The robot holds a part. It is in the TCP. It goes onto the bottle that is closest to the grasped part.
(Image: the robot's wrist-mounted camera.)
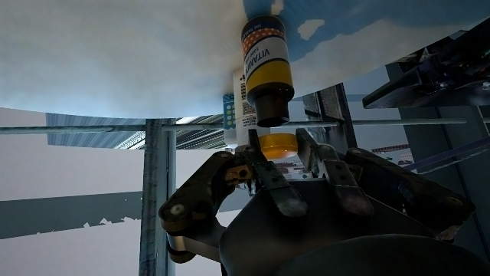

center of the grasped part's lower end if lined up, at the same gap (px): x=275, y=140

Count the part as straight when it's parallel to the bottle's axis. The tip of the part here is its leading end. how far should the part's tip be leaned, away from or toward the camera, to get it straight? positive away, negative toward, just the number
-2°

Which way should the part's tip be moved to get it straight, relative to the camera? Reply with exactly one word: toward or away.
toward

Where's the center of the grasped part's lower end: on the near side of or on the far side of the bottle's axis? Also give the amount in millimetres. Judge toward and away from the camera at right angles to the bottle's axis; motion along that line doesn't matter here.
Unclear from this view: probably between 13.0 mm to the near side and 1.0 mm to the far side. A closer look or another angle would help.
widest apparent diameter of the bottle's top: 33 px
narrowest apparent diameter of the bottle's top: 10 px
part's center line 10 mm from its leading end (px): x=275, y=150
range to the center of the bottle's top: 18.5 cm
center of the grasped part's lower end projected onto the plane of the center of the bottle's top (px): x=272, y=122
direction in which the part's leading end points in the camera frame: [-0.06, -0.96, 0.28]

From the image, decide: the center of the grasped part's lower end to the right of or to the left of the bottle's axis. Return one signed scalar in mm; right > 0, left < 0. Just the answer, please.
-0.4

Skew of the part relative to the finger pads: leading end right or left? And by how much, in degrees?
2° left
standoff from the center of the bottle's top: 17.1 mm
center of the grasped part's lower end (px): x=274, y=139
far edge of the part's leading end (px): x=275, y=144
